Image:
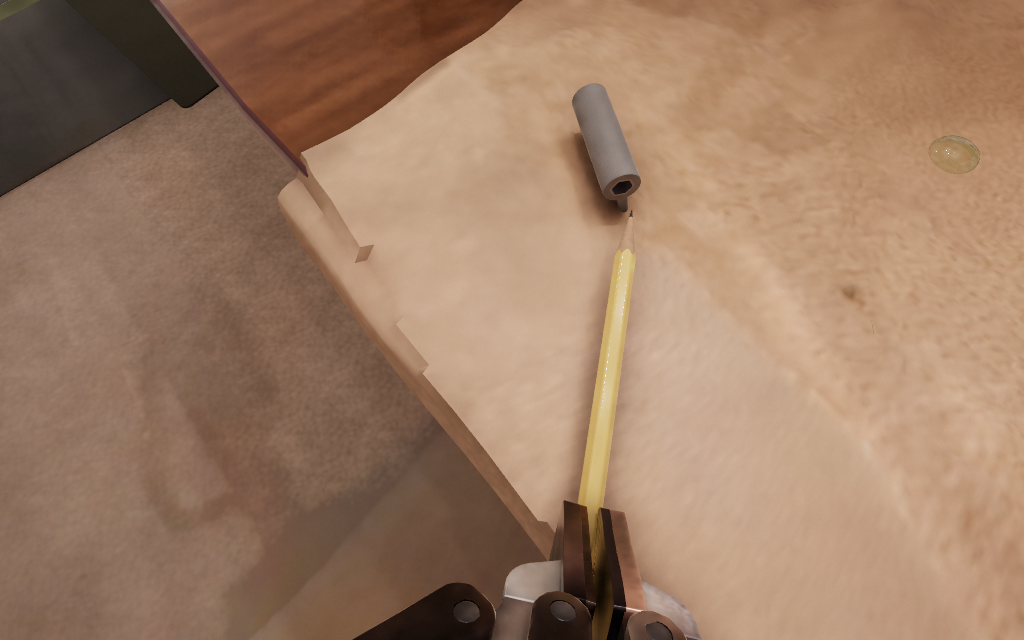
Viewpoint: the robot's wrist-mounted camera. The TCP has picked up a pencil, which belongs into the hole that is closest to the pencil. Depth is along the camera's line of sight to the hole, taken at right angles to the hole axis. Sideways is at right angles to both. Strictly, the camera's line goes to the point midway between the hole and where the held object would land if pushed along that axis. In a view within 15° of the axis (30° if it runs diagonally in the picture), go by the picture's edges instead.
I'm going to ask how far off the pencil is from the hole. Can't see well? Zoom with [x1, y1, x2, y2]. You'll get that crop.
[560, 150, 720, 310]
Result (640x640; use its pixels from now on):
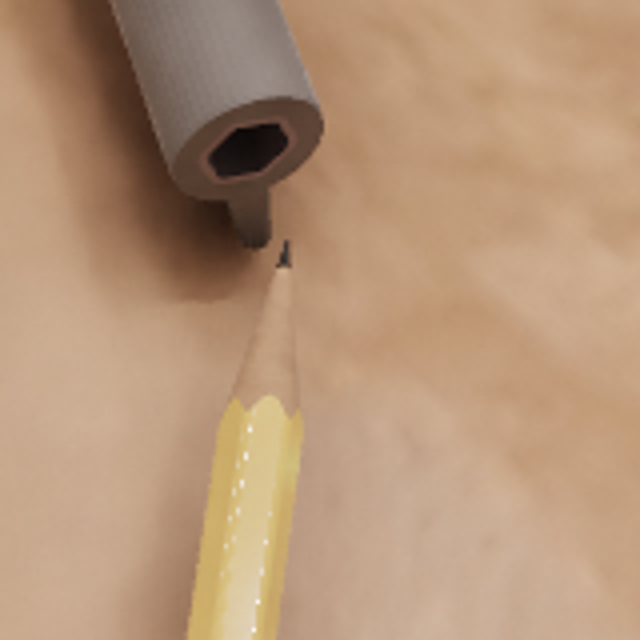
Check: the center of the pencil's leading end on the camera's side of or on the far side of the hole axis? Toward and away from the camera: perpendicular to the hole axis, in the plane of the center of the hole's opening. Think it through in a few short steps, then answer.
Leading end at (287, 240), hole at (248, 150)
Gap along the axis ≈ 13.9 mm
Pushed straight in, it lands at (244, 124)
Its miss has a component of 26.0 px towards the camera
Scale that way ≈ 5.86 px/mm
Offset = 26.0 / 5.86 = 4.4 mm
Answer: Camera's side
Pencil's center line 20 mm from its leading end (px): (261, 424)
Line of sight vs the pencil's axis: 55°
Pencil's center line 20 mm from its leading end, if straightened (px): (354, 419)
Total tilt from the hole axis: 24°
